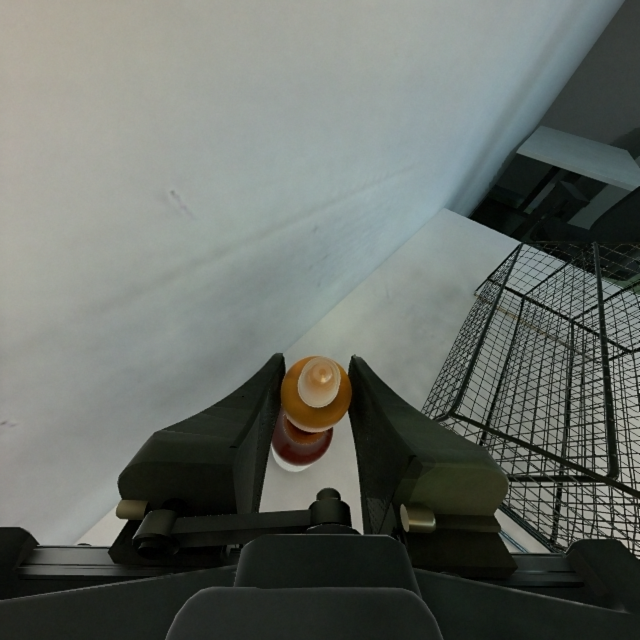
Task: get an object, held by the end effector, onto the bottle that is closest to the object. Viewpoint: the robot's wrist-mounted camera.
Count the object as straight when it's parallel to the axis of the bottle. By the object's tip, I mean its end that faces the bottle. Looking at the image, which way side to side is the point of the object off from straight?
Right

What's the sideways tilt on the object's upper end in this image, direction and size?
Left, 4°

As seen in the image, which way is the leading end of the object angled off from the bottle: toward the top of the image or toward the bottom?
top

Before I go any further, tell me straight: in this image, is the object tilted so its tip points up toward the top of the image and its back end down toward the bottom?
Yes
